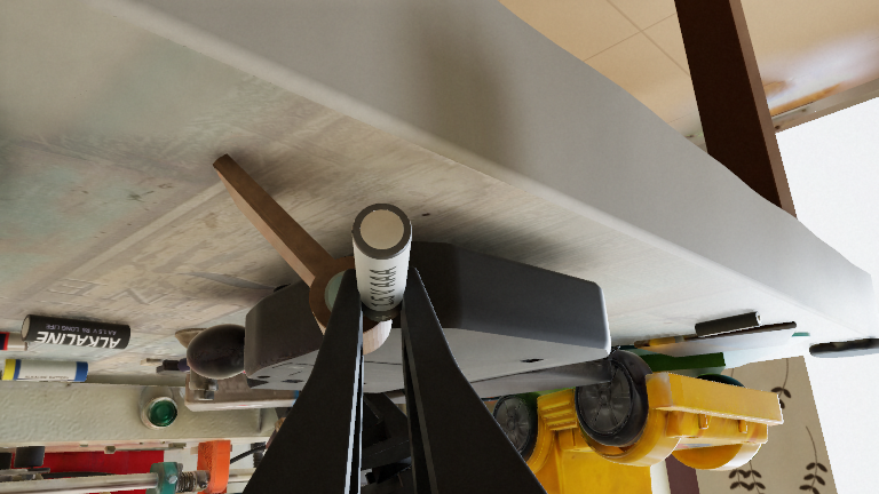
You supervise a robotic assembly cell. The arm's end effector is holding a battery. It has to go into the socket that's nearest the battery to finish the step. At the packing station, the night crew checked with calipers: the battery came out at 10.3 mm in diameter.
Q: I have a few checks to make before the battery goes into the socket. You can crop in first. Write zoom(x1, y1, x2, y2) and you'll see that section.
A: zoom(330, 240, 490, 400)
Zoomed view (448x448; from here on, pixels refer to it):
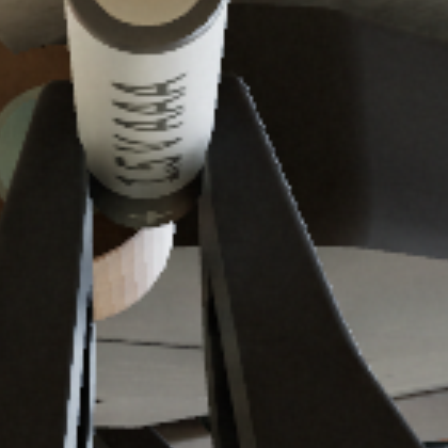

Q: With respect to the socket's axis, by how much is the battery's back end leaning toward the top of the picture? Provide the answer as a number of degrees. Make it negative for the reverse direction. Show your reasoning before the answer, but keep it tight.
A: Leading end at (144, 176)
30 mm back along its center line: (145, 50)
If it were straight, that would be at (140, 69)
The difference has a component of 19.8 px toward the top of the picture
At about 13.95 px/mm, that's 19.8 / 13.95 = 1.4 mm
Its back end leans asin(1.4 / 30) = 3° that way, so its leading end points toward the bottom of the picture
Answer: 3

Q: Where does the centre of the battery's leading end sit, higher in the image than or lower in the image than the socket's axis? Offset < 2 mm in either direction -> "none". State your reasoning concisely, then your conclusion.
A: Leading end at (144, 176), socket at (59, 152)
Gap along the axis ≈ 13.9 mm
Pushed straight in, it lands at (146, 212)
Its miss has a component of 58.4 px toward the bottom of the picture
Scale that way ≈ 10.63 px/mm
Offset = 58.4 / 10.63 = 5.5 mm
Answer: lower

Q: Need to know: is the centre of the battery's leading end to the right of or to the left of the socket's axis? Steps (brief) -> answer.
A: Leading end at (144, 176), socket at (59, 152)
Gap along the axis ≈ 13.9 mm
Pushed straight in, it lands at (146, 212)
Its miss has a component of 89.4 px to the right
Scale that way ≈ 10.95 px/mm
Offset = 89.4 / 10.95 = 8.2 mm
Answer: right

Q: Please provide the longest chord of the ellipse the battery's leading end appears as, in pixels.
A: 119 px

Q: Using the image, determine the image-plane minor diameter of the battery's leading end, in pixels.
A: 113 px

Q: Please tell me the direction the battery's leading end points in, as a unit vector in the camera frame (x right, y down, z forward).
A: [-0.09, 0.37, 0.93]

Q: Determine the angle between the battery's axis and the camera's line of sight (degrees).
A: 17°

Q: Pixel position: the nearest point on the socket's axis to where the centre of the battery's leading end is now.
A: (50, 111)

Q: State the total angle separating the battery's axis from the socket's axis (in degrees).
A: 3°
